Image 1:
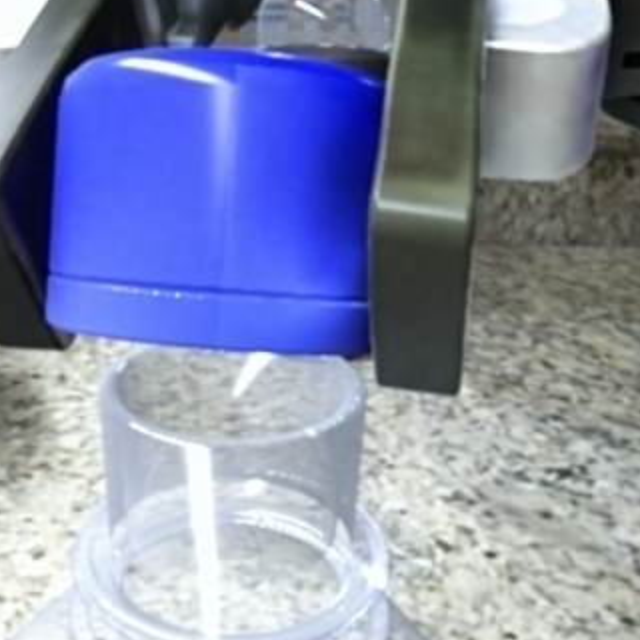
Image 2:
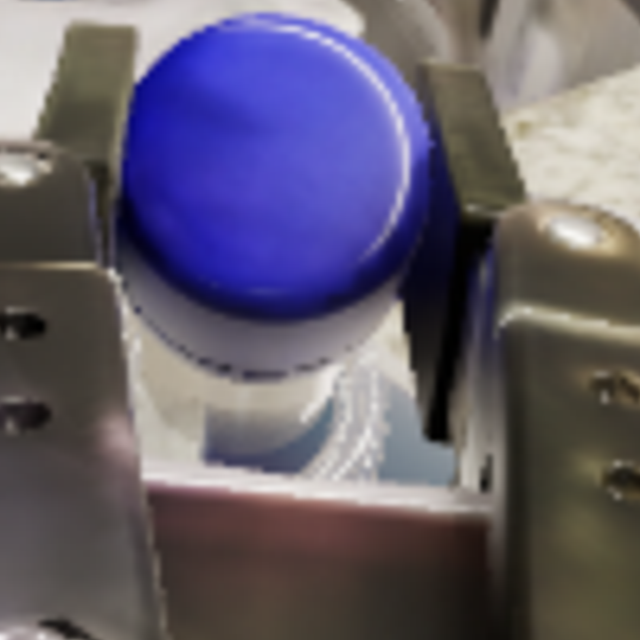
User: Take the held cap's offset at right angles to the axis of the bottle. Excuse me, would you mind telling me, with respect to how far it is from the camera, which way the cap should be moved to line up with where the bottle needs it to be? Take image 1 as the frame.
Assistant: Farther from the camera
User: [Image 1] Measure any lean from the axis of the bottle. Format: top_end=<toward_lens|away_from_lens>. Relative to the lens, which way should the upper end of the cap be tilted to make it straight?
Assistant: top_end=toward_lens
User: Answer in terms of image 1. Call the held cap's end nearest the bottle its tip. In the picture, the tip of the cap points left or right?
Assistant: left
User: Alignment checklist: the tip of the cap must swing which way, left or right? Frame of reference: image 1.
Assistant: right
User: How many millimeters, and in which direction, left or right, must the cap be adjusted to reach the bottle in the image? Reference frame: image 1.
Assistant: 1 mm, right
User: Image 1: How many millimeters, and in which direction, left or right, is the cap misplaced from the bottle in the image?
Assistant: 1 mm, left
